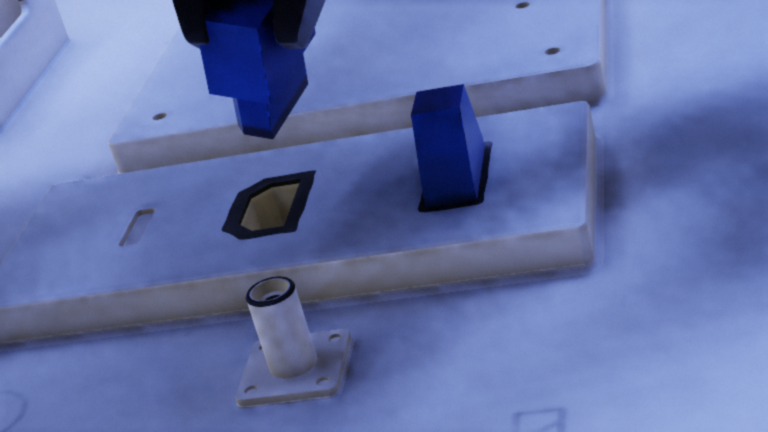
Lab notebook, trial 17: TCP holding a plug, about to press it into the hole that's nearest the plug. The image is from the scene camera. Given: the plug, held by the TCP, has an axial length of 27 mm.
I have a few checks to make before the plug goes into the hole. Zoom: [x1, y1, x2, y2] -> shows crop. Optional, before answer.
[140, 0, 480, 340]
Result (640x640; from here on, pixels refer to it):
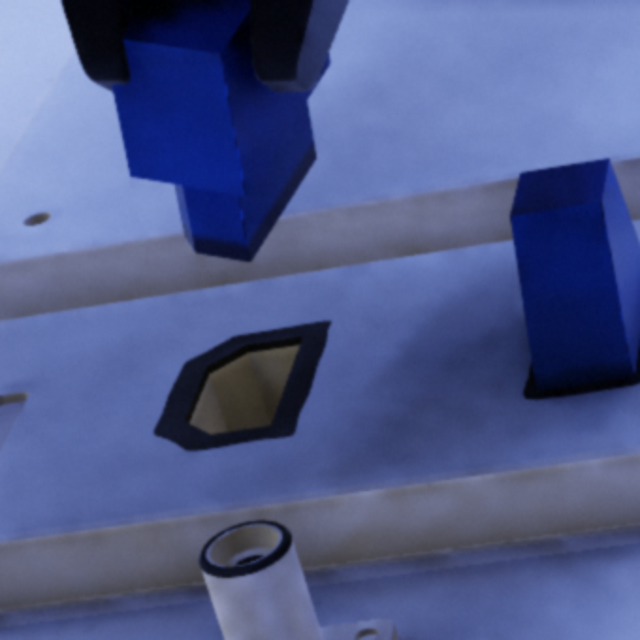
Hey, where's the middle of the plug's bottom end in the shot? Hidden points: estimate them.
(247, 203)
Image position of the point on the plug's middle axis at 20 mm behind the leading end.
(217, 37)
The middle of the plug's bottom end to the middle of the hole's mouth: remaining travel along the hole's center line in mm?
20.4 mm
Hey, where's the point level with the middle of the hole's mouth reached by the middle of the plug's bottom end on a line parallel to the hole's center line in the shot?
(301, 380)
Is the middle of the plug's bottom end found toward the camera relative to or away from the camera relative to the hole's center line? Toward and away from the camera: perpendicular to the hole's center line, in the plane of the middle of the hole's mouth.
Toward
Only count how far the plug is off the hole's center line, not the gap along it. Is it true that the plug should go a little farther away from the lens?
Yes
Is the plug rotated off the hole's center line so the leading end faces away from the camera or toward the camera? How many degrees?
Away, 16°
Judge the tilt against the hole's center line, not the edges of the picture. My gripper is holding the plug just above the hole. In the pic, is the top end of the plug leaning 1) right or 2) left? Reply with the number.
1
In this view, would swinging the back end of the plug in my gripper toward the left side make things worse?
No
